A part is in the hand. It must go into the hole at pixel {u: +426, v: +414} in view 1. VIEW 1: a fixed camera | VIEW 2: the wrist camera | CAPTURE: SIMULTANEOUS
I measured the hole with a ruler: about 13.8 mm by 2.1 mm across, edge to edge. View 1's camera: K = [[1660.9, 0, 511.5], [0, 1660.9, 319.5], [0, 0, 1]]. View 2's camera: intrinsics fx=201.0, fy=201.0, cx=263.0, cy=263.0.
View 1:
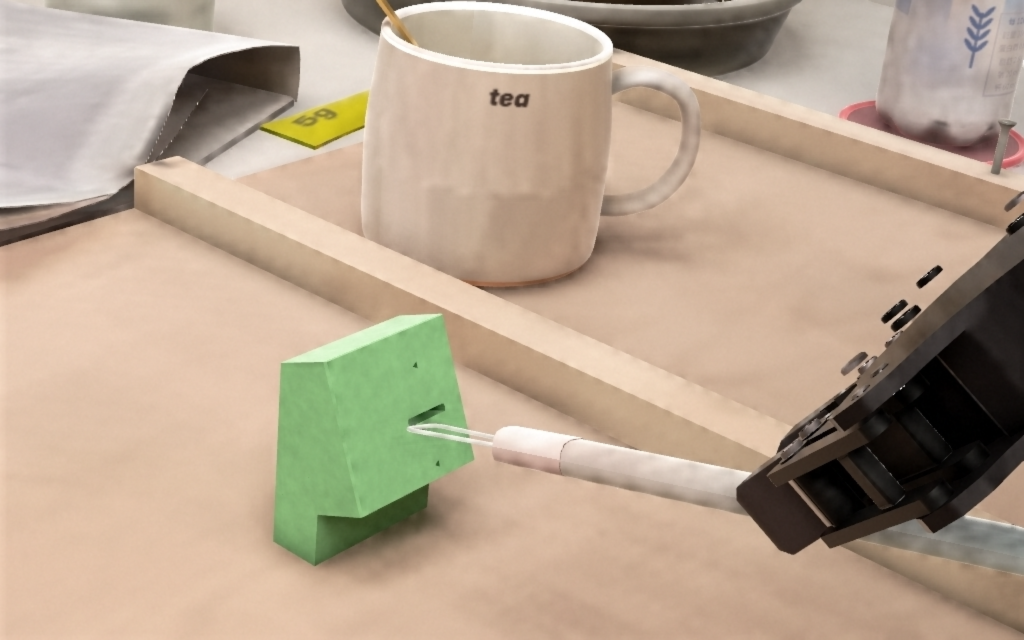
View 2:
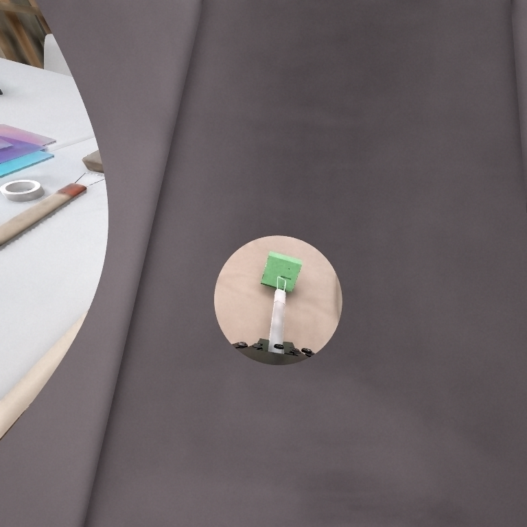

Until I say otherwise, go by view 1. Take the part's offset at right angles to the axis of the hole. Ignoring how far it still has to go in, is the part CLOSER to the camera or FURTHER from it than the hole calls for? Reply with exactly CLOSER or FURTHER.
CLOSER
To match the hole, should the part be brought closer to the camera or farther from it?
Farther
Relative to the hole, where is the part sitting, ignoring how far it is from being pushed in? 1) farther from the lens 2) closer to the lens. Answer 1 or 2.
2
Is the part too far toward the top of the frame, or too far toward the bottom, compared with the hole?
Too far toward the bottom
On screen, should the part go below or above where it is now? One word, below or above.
above
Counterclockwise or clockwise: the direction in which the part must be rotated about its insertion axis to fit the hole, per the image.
counterclockwise
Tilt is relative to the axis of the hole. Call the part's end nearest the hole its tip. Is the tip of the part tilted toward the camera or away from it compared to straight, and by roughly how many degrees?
Toward the camera, 5°
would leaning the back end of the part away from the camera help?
no
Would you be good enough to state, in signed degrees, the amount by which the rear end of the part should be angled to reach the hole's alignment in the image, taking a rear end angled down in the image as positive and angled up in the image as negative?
-8°
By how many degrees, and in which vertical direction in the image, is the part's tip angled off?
8° up
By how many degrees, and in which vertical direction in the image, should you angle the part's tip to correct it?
8° down
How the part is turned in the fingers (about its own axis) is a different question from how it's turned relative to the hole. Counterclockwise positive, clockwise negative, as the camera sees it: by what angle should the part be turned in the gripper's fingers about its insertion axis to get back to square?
25°
